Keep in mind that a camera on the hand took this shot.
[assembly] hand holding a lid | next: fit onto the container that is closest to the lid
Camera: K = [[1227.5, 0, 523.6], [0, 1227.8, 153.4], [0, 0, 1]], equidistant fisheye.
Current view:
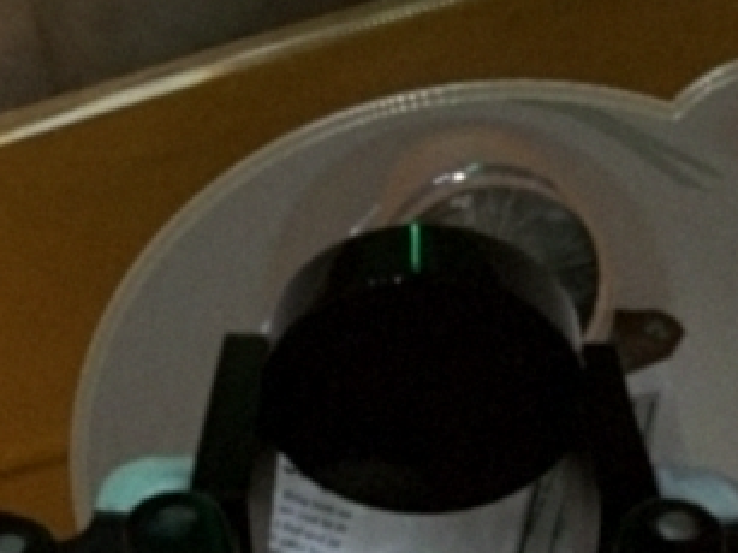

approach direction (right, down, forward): [-0.10, -0.11, 0.99]
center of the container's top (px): [491, 284]
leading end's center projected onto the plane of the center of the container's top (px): [419, 282]
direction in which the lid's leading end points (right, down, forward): [-0.07, -0.53, 0.85]

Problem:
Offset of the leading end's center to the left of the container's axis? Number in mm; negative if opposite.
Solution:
12.9

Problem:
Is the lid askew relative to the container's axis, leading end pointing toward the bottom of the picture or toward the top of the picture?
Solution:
up

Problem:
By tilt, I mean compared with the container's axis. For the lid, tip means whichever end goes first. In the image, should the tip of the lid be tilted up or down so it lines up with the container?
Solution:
down
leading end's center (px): [423, 350]

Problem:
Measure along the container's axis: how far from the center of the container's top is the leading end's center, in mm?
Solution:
Unclear from nearly end-on: about 34 to 57 mm. A look from the side would help.
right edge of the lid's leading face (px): [578, 348]
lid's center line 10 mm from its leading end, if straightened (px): [424, 369]

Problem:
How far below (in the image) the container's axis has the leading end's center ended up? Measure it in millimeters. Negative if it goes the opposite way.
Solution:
-0.5

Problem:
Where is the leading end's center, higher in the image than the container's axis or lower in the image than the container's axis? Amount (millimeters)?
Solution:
higher, 0.5 mm
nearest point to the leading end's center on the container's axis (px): [513, 351]
